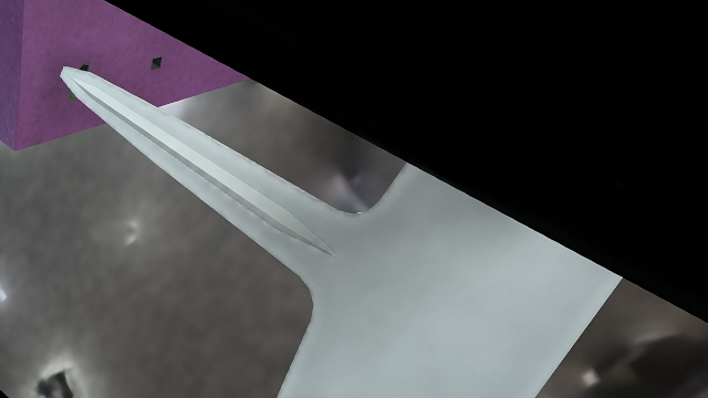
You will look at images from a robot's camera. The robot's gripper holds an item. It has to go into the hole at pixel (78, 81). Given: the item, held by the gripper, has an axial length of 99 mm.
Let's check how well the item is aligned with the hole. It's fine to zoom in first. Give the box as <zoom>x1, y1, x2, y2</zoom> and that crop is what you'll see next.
<zoom>0, 0, 280, 280</zoom>
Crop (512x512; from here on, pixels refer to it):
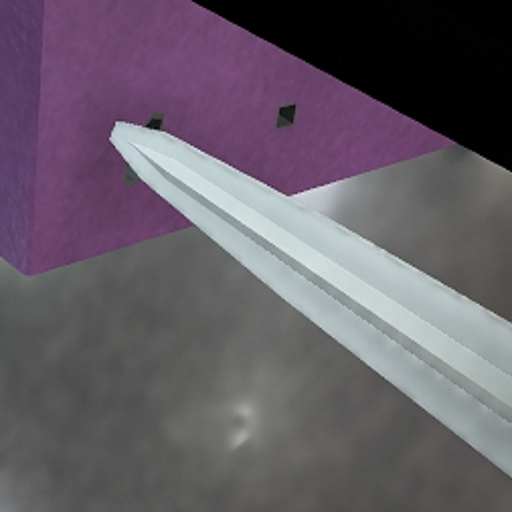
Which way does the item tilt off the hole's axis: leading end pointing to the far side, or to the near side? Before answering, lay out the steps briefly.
If it were straight, the item would be seen about 48° from end-on
It's seen about 52° from end-on
Its back end leans 52 - 48 = 4° to the far side, so its leading end points to the near side
=> near side
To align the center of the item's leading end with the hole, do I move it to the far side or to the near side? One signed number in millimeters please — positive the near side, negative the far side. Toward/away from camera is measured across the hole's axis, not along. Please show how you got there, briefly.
Leading end at (116, 130), hole at (143, 149)
Gap along the axis ≈ 5.4 mm
Pushed straight in, it lands at (80, 105)
Its miss has a component of 76.9 px to the near side
Scale that way ≈ 7.05 px/mm
Offset = 76.9 / 7.05 = 10.9 mm
=> -10.9
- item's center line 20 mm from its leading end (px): (266, 232)
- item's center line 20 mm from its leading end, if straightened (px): (258, 229)
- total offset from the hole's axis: 10.9 mm
